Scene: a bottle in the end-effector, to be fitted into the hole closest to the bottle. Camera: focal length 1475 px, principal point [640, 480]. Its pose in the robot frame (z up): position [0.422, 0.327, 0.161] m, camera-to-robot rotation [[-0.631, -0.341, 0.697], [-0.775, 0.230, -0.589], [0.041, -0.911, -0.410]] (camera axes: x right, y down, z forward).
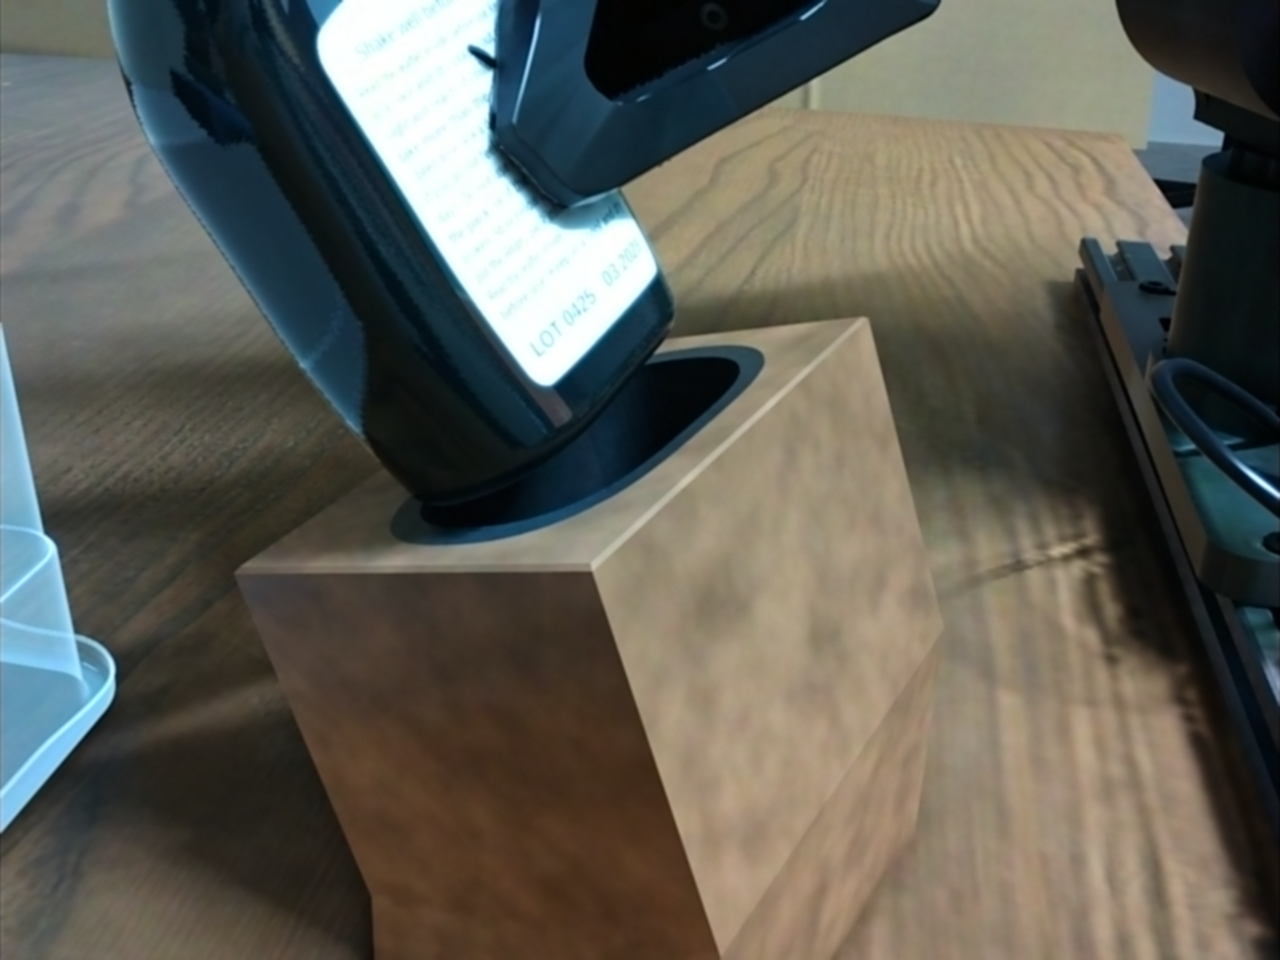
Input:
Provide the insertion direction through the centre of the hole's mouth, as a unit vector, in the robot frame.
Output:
[-0.25, -0.21, -0.95]

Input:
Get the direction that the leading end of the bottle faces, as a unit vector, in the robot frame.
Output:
[-0.38, -0.40, -0.83]

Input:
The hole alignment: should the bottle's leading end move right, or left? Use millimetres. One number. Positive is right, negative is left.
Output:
2.6

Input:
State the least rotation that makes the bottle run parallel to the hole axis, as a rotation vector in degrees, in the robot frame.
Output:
[12, -9, -1]

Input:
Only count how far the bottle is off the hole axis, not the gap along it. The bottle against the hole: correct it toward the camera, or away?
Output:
away

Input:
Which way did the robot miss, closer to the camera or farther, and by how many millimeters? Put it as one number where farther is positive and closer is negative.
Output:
-4.9 mm

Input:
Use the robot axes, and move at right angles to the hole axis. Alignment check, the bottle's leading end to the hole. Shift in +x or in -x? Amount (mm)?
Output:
+x, 2.9 mm

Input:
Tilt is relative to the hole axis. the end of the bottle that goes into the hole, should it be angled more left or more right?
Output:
left

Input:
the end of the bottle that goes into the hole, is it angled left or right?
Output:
right
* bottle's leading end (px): [558, 409]
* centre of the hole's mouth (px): [586, 434]
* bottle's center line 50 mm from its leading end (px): [347, 87]
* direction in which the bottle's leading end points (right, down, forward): [0.52, 0.80, 0.32]
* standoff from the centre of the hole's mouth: 6.1 mm
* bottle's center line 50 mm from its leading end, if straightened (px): [439, 44]
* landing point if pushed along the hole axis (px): [572, 450]
